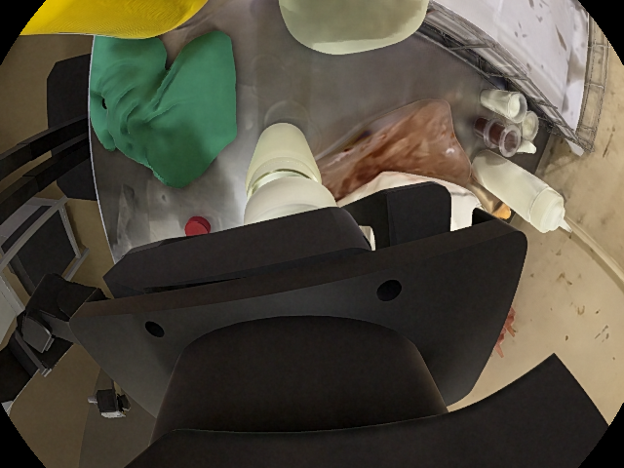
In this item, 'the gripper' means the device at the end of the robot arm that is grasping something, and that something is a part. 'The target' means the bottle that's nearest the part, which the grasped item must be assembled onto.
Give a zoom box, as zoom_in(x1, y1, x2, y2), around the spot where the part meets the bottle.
zoom_in(190, 120, 370, 300)
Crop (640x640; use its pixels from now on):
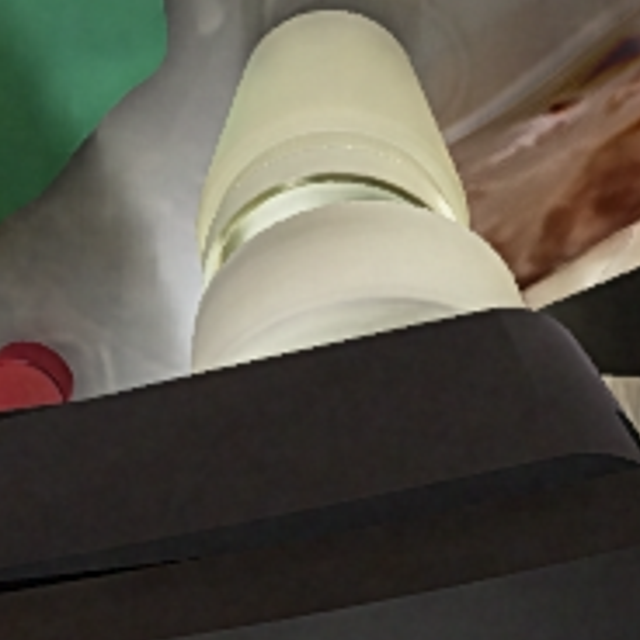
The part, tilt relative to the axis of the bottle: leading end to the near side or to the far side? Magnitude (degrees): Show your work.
Leading end at (360, 345)
10 mm back along its center line: (365, 385)
If it were straight, that would be at (363, 379)
The difference has a component of 6.6 px to the far side
At about 5.39 px/mm, that's 6.6 / 5.39 = 1.2 mm
Its back end leans asin(1.2 / 10) = 7° that way, so its leading end points to the near side
=> 7° to the near side
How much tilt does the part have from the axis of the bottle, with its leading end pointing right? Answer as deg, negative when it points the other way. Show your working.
Leading end at (360, 345)
10 mm back along its center line: (365, 385)
If it were straight, that would be at (363, 379)
The difference has a component of 1.8 px right
At about 6.53 px/mm, that's 1.8 / 6.53 = 0.3 mm
Its back end leans asin(0.3 / 10) = 2° that way, so its leading end points left
=> -2
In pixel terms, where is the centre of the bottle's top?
(334, 298)
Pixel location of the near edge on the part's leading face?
(353, 199)
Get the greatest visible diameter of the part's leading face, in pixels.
332
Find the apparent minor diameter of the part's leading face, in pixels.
259
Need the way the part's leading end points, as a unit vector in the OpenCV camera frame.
[-0.14, -0.67, 0.73]
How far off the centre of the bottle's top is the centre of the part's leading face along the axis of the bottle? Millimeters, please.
20.9 mm
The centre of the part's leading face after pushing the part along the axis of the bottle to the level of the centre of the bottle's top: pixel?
(355, 286)
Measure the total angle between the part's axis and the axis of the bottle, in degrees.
7
